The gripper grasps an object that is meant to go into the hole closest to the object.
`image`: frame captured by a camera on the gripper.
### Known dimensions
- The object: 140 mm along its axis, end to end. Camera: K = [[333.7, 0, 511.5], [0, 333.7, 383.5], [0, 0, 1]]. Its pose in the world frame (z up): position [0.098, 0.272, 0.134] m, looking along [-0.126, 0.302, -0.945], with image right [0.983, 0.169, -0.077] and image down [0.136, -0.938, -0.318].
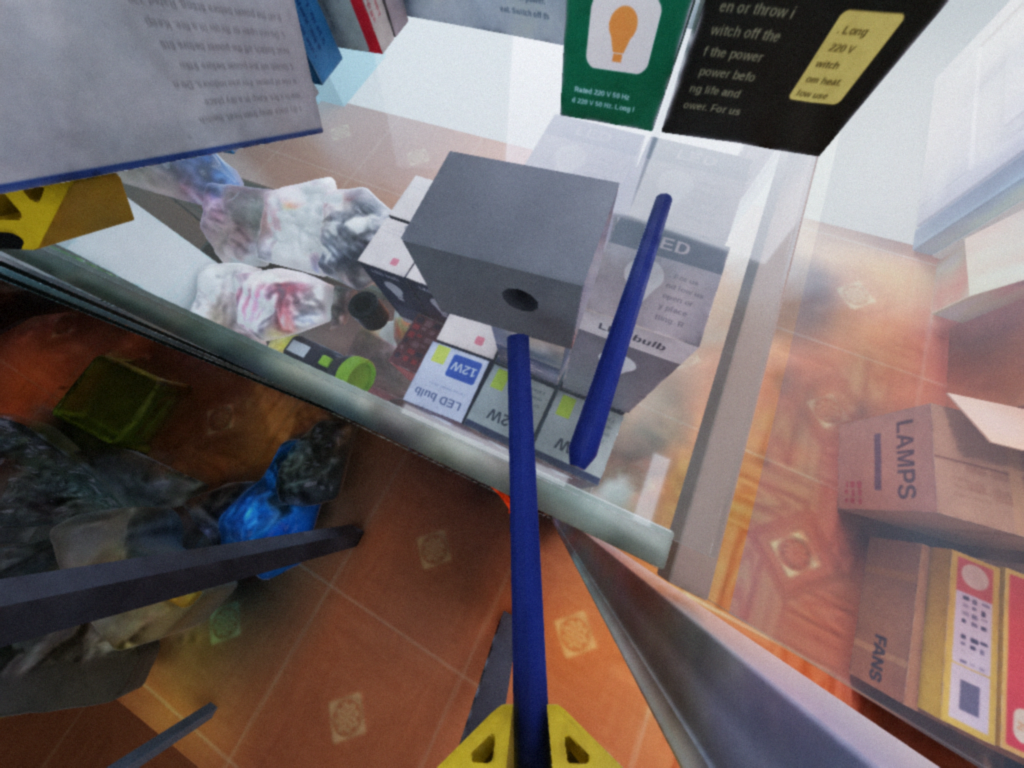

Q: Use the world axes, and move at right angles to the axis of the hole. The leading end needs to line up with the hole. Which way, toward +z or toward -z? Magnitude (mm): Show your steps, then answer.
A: Move to the right ≈ -4.4 mm, along [0.95, -0.18, -0.24]
Move further from the camera ≈ -1.0 mm, along [-0.24, 0.04, -0.97]
z: -4.4 × -0.24 + -1.0 × -0.97 = 2.0 mm
Final answer: 2.0 mm +z
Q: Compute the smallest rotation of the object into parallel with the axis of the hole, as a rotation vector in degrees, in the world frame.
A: [-6, 1, -22]
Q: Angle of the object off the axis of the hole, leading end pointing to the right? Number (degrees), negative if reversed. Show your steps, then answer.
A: Leading end at [518, 337]
50 mm back along its center line: [523, 484]
If it were straight, that would be at [463, 474]
The difference has a component of 59.6 px to the right
At about 3.12 px/mm, that's 59.6 / 3.12 = 19.1 mm
Its back end leans asin(19.1 / 50) = 22° that way, so its leading end points to the left
Final answer: -22
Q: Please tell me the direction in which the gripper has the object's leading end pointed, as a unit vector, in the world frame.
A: [-0.19, 0.98, 0.11]
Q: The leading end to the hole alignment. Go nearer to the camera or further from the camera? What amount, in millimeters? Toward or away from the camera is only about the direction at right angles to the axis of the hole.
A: 1.0 mm nearer
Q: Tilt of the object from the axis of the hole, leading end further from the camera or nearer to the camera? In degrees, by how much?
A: 1° nearer
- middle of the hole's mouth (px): [520, 300]
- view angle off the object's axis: 70°
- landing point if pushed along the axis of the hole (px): [530, 306]
